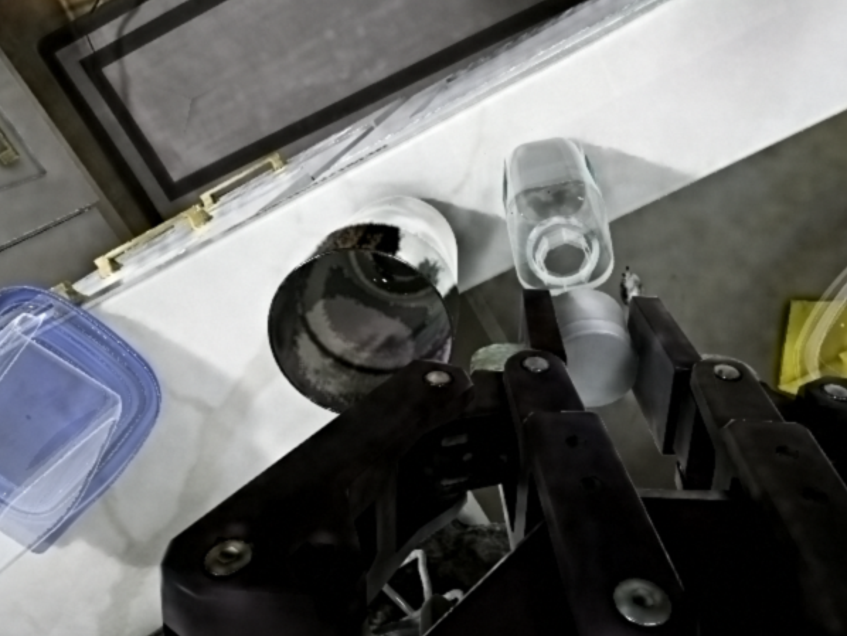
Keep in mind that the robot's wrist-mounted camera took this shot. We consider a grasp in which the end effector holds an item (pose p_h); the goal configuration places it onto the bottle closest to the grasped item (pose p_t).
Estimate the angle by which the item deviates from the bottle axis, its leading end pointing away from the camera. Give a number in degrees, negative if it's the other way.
-10
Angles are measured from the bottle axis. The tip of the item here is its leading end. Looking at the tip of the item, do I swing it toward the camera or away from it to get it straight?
Away
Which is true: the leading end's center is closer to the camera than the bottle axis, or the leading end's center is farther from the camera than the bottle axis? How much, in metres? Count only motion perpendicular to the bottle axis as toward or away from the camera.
farther, 0.003 m
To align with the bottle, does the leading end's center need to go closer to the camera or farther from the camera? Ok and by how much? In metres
closer, 0.003 m
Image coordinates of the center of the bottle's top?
[565, 266]
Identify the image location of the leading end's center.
[580, 324]
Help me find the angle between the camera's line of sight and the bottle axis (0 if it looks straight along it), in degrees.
22 degrees
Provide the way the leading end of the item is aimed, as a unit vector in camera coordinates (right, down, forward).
[0.00, -0.44, 0.90]
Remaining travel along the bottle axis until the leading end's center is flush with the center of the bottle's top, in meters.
0.035 m
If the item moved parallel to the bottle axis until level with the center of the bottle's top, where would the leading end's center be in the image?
[569, 274]
